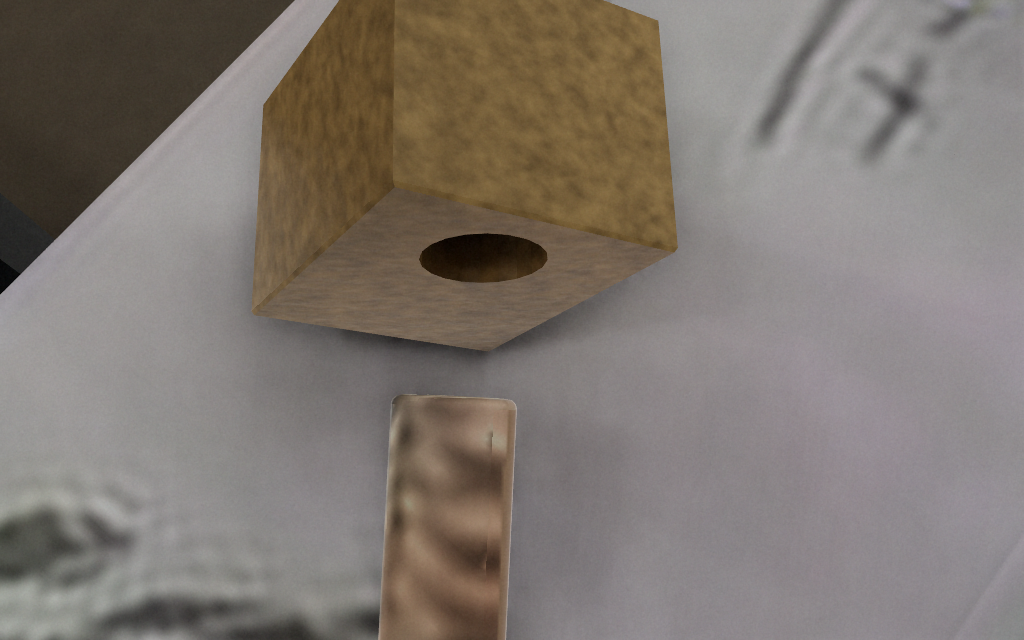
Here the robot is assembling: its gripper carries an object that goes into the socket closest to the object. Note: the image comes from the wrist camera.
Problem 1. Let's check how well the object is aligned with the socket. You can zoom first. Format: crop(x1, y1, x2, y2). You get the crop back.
crop(230, 90, 780, 640)
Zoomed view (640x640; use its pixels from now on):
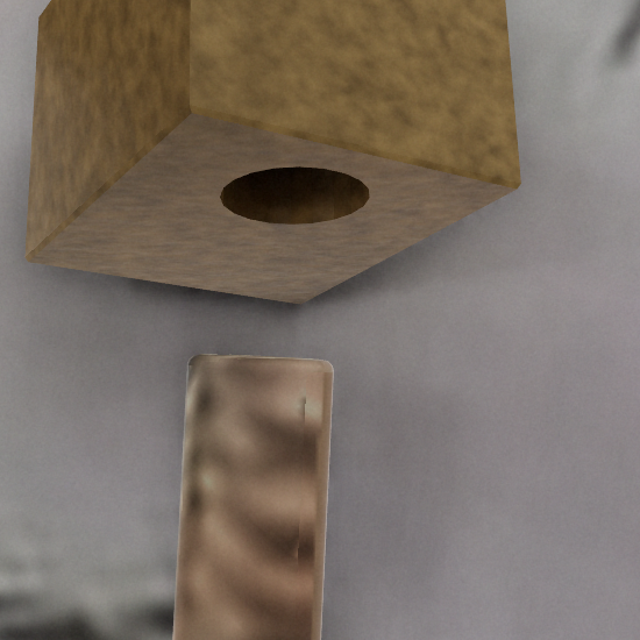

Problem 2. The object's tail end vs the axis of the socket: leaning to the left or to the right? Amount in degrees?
left, 3.8°

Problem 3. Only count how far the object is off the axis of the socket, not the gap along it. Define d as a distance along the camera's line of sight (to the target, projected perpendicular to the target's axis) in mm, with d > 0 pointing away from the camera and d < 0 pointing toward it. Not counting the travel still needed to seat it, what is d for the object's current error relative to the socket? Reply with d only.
-3.0

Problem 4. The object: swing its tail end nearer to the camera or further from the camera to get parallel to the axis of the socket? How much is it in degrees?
nearer, 16.0°

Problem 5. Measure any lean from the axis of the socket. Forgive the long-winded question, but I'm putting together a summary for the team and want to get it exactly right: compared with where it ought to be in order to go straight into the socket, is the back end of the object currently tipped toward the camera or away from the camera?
Away
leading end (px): [261, 357]
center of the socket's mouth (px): [295, 197]
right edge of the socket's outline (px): [369, 196]
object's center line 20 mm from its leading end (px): [250, 571]
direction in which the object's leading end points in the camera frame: [0.05, -1.00, 0.06]
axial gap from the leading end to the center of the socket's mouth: 17.5 mm
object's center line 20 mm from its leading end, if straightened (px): [263, 575]
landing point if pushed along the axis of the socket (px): [259, 186]
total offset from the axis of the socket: 4.6 mm
